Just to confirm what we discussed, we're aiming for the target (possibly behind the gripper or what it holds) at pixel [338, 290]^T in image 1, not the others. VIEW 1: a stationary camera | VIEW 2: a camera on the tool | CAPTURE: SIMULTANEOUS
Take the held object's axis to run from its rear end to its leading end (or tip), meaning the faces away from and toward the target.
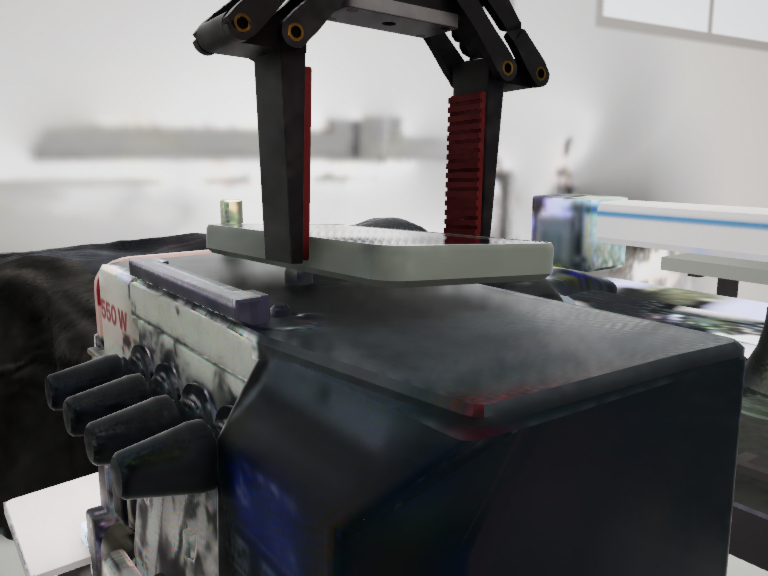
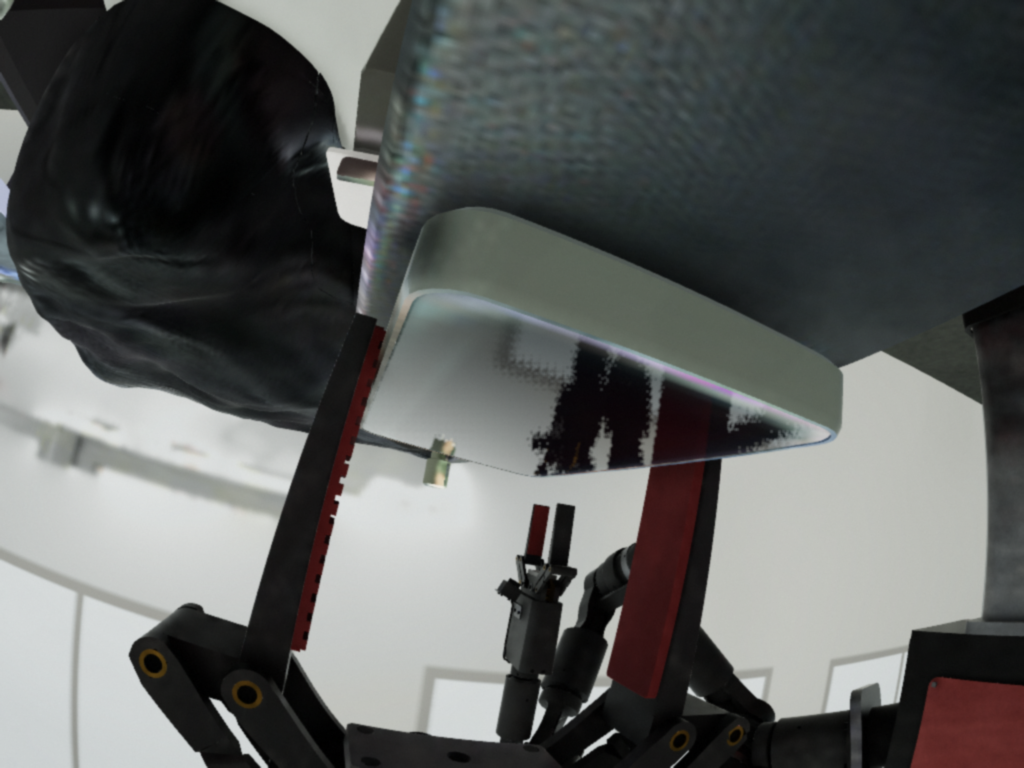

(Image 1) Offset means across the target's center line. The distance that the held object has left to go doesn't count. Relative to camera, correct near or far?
Near

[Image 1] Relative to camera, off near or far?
Far

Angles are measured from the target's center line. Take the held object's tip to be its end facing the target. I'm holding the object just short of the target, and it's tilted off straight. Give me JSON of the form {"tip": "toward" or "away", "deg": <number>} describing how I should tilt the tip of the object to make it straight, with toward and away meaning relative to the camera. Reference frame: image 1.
{"tip": "away", "deg": 4}

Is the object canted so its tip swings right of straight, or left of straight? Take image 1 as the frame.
Left

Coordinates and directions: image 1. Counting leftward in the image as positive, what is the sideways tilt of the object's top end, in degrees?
-2°

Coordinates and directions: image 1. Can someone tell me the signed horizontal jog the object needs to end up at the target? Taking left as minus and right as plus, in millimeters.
-8 mm

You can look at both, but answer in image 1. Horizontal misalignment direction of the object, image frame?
right
